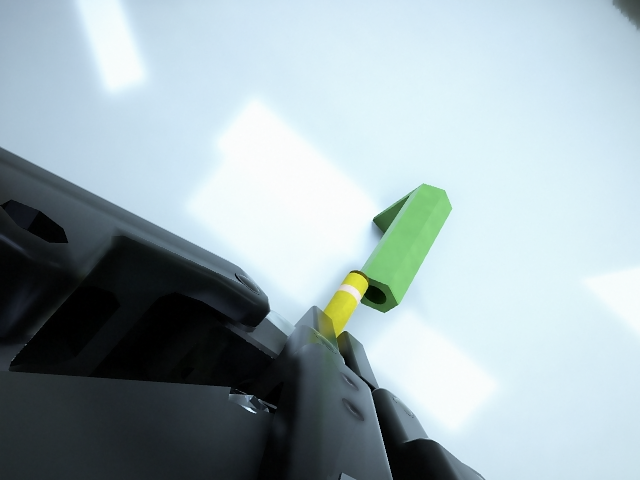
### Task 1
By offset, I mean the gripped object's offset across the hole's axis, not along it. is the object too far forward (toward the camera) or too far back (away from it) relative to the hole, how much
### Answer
too far forward, 7 mm
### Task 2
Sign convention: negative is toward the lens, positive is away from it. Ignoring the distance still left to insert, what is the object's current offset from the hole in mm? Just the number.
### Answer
-7
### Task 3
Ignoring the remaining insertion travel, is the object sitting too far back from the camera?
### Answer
No.
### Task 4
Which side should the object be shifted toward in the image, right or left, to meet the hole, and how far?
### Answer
Right, 7 mm
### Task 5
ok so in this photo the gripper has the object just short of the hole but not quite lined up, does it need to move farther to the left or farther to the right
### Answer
farther to the right
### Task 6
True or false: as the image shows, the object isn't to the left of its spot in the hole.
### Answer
False
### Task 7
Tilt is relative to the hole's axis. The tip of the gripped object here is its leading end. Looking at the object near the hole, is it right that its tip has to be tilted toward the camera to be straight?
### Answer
Yes
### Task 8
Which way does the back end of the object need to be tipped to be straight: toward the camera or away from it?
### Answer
The back end needs to be tipped away from the camera.
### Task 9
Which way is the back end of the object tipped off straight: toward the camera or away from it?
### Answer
The back end is tipped toward the camera.
